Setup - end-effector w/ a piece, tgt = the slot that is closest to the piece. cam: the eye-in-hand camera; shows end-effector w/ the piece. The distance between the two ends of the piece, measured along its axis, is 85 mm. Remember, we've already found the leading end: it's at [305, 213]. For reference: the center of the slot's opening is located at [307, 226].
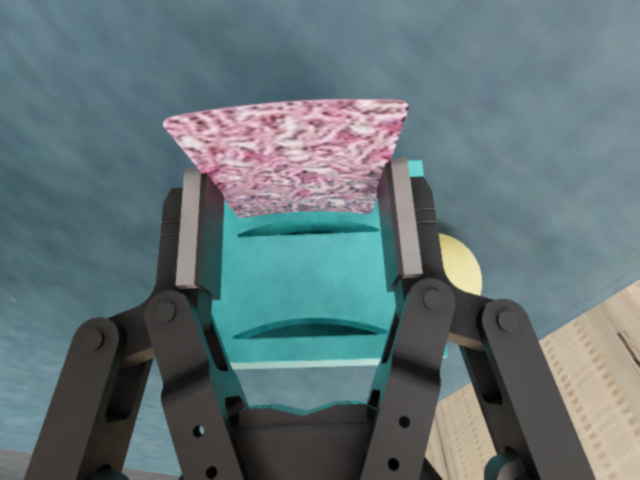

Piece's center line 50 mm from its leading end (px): [296, 167]
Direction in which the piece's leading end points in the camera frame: [0.02, 0.21, 0.98]
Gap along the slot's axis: 3 mm
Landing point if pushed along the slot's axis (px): [305, 216]
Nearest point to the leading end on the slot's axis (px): [307, 223]
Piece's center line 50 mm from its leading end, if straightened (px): [295, 145]
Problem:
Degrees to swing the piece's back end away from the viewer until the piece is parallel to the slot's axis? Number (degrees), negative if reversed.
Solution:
9
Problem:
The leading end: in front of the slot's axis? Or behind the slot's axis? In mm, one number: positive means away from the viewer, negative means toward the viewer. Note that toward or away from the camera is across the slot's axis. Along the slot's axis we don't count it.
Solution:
5
